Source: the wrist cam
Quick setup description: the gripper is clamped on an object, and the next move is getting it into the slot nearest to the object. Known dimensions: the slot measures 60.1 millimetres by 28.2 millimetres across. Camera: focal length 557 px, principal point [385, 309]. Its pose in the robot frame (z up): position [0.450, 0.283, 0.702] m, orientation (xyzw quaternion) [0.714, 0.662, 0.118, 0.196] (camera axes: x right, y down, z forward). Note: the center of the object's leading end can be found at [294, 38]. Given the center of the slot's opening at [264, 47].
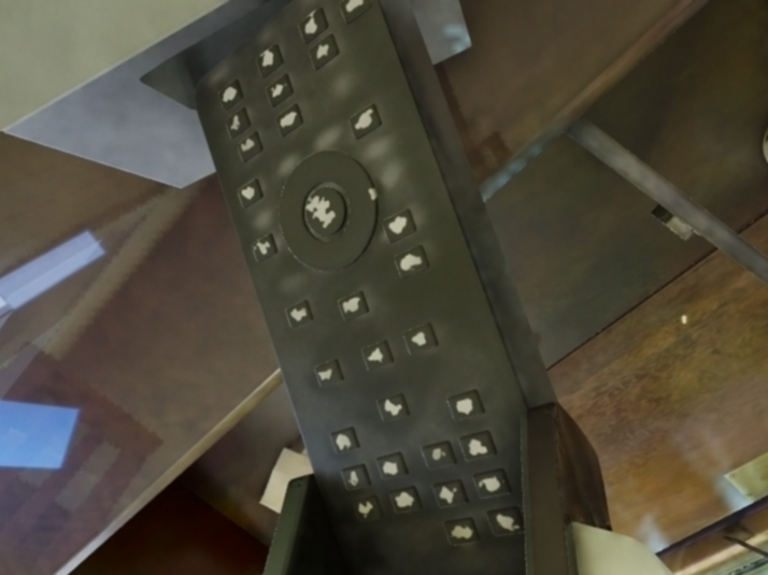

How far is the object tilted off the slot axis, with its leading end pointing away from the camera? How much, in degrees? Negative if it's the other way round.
+0.8
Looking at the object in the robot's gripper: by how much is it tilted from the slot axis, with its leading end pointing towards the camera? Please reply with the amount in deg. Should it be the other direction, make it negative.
-0.8
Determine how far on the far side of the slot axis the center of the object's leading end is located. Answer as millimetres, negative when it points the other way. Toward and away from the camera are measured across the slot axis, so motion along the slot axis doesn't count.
-2.9
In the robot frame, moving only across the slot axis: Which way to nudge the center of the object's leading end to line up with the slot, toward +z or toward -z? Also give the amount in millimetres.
0.6 mm -z
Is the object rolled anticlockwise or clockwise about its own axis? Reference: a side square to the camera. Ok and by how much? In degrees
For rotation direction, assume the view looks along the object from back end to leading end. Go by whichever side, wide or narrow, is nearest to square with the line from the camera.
30.0° anticlockwise
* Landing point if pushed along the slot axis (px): [291, 30]
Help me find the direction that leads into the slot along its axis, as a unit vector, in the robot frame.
[-0.84, -0.29, -0.46]
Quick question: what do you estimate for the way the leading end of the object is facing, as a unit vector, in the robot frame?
[-0.84, -0.29, -0.47]
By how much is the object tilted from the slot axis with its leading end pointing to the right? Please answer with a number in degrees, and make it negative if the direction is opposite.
+0.1
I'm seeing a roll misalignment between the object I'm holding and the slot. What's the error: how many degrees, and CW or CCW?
14.9° CCW
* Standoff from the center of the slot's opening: 2.2 mm
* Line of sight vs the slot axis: 57.9°
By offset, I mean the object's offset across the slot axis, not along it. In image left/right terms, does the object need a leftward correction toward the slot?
Yes
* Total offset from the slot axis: 8.3 mm
